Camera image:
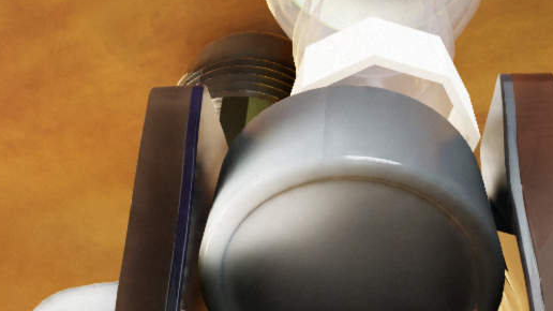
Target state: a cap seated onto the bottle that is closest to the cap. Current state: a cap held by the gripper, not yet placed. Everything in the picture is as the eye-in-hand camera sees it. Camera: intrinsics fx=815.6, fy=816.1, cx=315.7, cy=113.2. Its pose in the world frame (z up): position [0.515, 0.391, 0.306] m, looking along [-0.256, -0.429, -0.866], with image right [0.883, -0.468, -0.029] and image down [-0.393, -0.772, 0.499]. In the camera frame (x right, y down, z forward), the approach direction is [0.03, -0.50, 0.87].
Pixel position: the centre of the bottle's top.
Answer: (379, 143)
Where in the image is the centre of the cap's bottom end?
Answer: (349, 198)
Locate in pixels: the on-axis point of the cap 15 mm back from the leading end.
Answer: (350, 274)
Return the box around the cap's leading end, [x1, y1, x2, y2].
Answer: [218, 82, 482, 296]
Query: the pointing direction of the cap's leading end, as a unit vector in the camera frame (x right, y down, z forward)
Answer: [0.03, -0.50, 0.87]
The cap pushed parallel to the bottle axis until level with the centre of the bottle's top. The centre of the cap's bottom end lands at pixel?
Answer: (348, 133)
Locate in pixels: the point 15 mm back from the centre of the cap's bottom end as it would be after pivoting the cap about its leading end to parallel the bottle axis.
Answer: (350, 274)
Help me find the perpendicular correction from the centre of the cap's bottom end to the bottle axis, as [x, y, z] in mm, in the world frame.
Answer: [3.3, -3.7, 0.0]
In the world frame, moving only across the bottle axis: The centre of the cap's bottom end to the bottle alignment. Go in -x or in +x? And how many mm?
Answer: +x, 3.3 mm
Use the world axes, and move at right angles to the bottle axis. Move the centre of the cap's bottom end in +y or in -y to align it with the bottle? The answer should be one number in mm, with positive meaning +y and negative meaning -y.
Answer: -3.7
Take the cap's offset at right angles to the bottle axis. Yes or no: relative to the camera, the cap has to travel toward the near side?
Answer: No
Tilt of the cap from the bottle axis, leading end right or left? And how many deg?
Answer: 0°
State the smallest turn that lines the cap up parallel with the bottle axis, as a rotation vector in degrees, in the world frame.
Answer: [0, 0, 0]
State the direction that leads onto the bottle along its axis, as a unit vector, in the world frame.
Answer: [0.00, 0.00, -1.00]
